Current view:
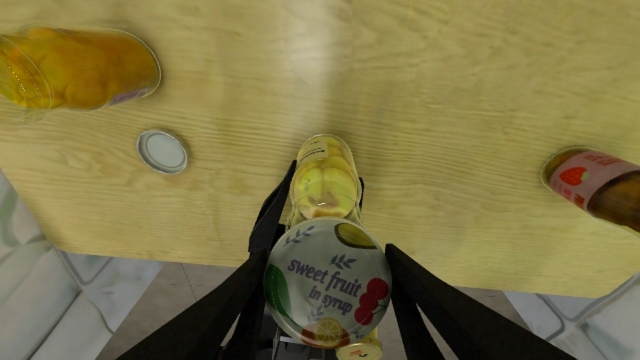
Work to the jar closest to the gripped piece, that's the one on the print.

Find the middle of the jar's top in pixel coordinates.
(326, 235)
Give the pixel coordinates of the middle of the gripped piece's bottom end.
(327, 277)
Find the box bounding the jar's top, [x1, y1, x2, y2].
[285, 202, 366, 262]
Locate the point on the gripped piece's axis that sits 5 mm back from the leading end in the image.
(327, 281)
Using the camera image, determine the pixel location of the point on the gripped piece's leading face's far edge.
(328, 338)
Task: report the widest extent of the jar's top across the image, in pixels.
81 px
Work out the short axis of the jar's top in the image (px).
59 px
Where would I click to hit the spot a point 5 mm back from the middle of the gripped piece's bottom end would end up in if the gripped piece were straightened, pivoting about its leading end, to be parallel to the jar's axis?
(327, 286)
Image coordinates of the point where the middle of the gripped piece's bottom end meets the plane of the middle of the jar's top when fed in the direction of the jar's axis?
(326, 222)
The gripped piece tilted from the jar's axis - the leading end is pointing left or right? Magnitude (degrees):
0°
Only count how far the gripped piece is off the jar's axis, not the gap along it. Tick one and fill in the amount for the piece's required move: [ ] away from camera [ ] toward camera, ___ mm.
Away from camera, 12 mm
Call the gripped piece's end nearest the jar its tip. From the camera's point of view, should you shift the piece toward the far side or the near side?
The far side
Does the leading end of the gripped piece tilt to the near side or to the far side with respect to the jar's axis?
far side
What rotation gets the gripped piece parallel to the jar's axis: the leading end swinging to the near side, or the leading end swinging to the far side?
near side
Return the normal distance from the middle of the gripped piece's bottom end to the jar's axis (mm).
12 mm
